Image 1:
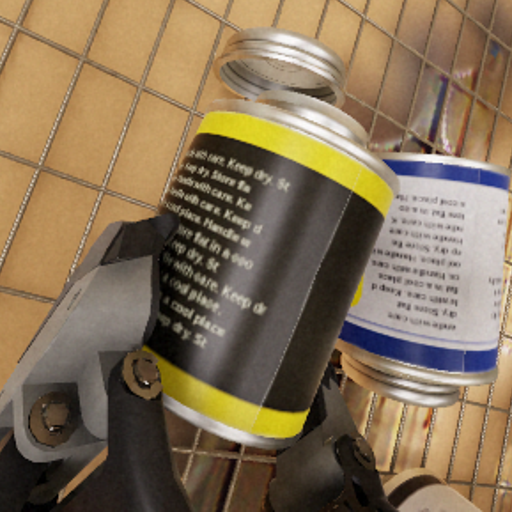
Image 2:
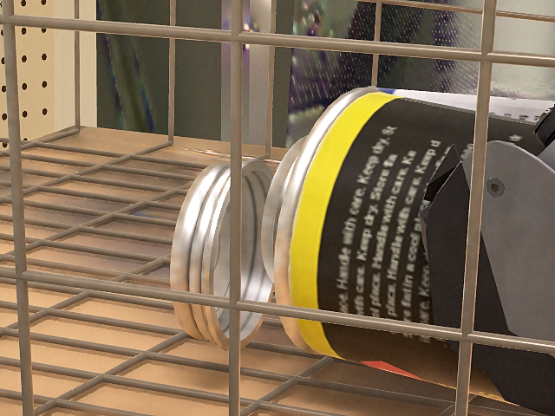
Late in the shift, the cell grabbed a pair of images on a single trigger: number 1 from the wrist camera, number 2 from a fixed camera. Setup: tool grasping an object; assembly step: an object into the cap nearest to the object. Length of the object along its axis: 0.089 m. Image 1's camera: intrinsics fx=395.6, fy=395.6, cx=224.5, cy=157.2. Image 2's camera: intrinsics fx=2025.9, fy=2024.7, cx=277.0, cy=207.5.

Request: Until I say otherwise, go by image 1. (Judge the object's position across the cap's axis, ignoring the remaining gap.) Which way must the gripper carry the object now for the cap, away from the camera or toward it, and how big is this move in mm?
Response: Away from the camera, 3.7 mm.
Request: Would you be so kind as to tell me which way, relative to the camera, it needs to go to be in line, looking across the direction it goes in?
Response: Away from the camera
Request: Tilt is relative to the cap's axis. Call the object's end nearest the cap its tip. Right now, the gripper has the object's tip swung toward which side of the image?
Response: Right
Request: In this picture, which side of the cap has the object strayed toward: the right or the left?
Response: It has strayed toward the right.
